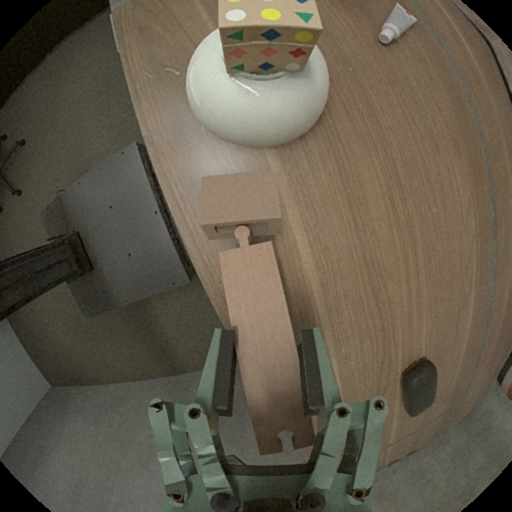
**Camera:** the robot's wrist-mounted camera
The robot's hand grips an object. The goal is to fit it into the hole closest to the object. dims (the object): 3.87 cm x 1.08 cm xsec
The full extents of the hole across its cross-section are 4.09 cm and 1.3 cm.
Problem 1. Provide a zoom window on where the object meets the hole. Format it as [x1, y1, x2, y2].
[130, 190, 390, 450]
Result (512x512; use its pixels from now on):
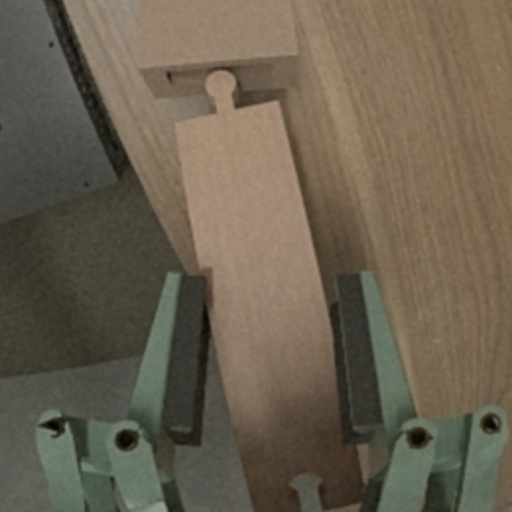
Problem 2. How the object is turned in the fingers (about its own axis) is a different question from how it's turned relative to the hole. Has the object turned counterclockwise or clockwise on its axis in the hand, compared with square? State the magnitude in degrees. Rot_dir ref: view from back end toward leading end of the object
counterclockwise, 2 deg
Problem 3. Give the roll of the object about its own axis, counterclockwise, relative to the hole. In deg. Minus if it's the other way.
+3
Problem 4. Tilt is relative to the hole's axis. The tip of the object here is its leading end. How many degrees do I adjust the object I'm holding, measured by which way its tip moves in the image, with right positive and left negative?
7°
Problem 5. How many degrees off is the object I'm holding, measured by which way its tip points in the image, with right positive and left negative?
-7°
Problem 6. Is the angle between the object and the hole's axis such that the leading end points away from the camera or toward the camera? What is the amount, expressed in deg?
away, 1 deg
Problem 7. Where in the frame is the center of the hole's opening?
[220, 74]
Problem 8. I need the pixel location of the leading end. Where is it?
[219, 76]
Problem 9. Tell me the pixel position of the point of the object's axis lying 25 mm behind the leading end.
[231, 136]
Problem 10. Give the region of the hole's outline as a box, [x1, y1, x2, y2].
[165, 62, 273, 85]
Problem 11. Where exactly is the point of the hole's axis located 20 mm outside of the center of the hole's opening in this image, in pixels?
[223, 122]
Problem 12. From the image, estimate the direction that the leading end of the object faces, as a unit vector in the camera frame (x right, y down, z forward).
[-0.20, -0.92, 0.33]
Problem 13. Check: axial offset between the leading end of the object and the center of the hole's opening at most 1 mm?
yes
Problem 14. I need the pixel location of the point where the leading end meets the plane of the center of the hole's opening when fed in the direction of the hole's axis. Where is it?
[219, 74]
